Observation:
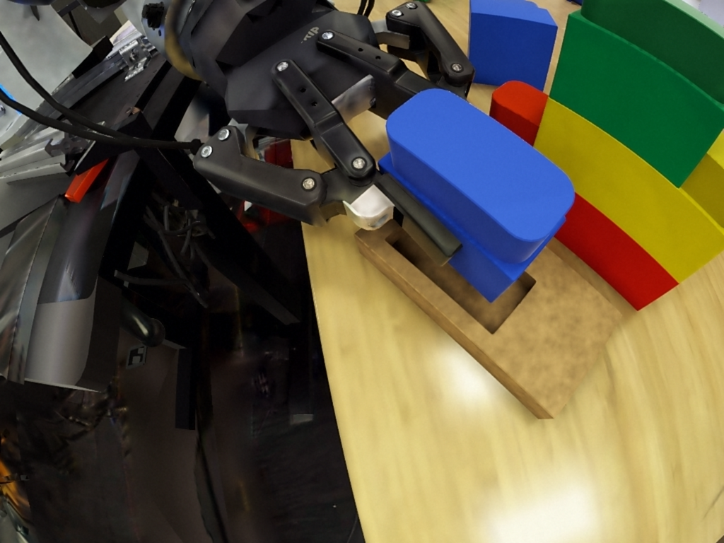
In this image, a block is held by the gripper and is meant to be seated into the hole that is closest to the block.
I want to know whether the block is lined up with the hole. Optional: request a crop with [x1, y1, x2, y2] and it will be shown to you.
[260, 60, 620, 420]
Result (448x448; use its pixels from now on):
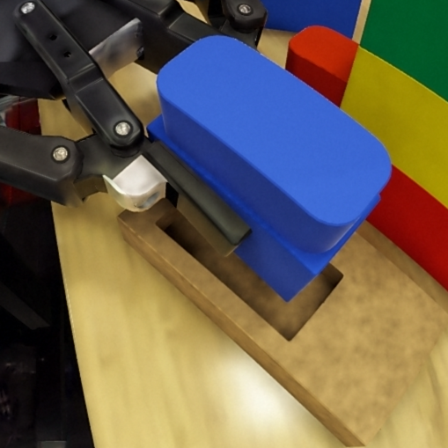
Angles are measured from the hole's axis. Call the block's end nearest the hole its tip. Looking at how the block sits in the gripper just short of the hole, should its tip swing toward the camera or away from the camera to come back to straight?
Its tip should swing 9.3° toward the camera.
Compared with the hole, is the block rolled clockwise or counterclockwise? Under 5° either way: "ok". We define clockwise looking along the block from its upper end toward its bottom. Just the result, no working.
ok
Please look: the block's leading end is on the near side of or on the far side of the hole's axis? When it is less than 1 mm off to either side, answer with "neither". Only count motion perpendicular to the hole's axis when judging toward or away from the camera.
Far side
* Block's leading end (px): [251, 211]
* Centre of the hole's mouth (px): [249, 248]
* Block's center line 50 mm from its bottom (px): [269, 133]
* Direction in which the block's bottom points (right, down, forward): [0.19, 0.27, 0.95]
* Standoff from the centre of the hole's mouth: 6.3 mm
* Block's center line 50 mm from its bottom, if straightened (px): [269, 109]
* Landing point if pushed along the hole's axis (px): [249, 220]
